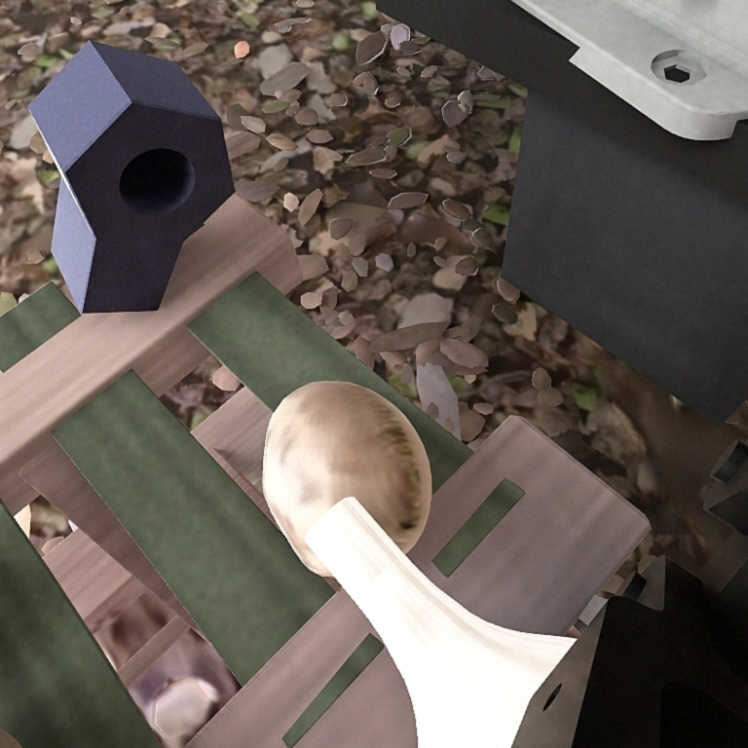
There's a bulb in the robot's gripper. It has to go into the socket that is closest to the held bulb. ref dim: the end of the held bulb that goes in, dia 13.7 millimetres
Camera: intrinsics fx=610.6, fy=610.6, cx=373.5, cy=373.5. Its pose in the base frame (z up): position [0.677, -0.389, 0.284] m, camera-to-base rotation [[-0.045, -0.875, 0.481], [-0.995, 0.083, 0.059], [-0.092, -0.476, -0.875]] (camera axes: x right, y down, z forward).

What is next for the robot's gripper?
Tilt the bulb's rear end 9° left and 11° closer to the camera, pivoting on its leading end. Shift the bulb 7 mm right and 3 mm farther from the camera. Then guide it straight in.

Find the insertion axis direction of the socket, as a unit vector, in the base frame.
[0.87, 0.50, 0.00]

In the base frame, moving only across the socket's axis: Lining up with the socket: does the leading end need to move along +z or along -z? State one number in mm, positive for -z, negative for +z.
2
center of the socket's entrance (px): [158, 183]
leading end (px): [326, 515]
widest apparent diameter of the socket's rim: 78 px
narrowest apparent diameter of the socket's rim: 65 px
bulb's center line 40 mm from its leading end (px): [491, 706]
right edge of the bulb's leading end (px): [351, 493]
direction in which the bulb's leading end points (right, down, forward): [-0.67, -0.70, 0.24]
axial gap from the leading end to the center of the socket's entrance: 98 mm
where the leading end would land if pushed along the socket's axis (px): [128, 189]
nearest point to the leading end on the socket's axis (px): [362, 497]
